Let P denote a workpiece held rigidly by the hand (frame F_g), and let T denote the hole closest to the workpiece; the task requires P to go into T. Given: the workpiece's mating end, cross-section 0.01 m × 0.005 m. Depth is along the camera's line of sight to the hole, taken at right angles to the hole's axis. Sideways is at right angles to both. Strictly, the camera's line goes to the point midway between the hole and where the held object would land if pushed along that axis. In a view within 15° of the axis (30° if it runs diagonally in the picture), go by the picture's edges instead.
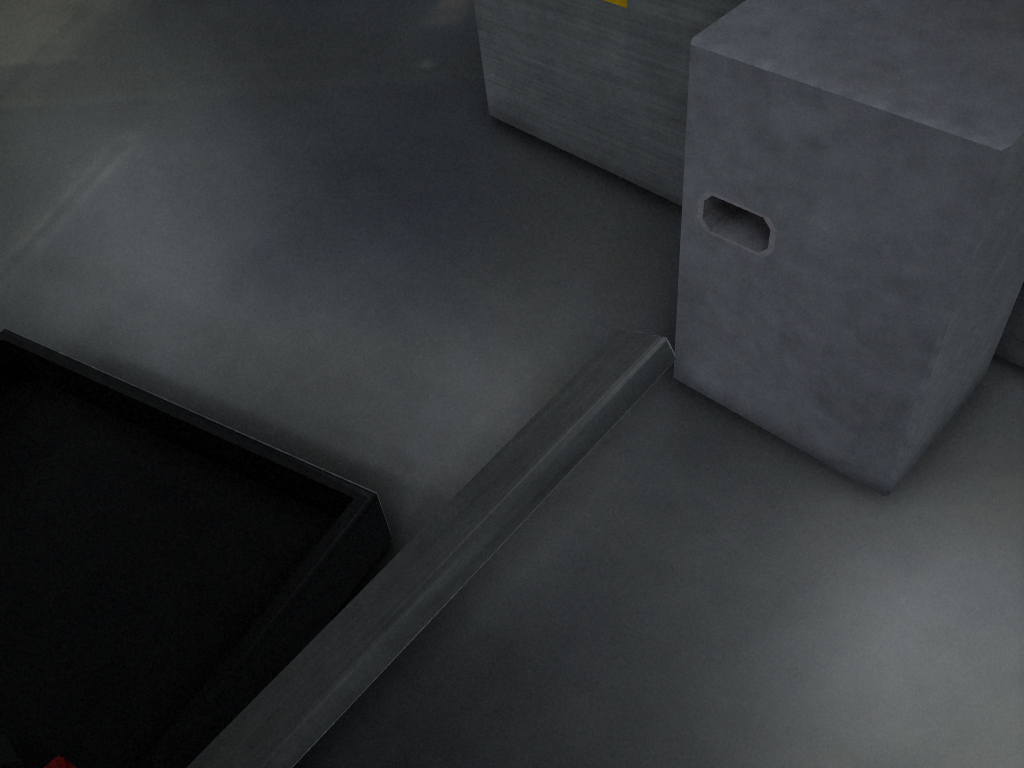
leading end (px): [650, 340]
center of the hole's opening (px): [735, 224]
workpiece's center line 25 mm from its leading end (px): [531, 464]
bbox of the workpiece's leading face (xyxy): [623, 324, 680, 357]
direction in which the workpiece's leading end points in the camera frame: [0.67, -0.66, 0.34]
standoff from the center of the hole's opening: 23.9 mm
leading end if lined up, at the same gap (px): [635, 313]
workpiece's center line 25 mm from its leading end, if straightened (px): [529, 451]
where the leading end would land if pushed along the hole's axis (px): [749, 250]

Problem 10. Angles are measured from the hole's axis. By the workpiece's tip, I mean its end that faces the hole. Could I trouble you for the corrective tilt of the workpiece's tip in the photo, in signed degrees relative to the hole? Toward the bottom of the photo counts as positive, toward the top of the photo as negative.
+3°

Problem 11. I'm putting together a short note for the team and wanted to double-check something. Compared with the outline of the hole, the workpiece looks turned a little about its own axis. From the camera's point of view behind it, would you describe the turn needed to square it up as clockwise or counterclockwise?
Clockwise

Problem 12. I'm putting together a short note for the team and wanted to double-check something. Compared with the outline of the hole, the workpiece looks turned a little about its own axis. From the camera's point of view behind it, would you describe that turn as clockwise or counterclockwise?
Counterclockwise

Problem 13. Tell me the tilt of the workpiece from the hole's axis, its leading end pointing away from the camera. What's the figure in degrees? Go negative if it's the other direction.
-6
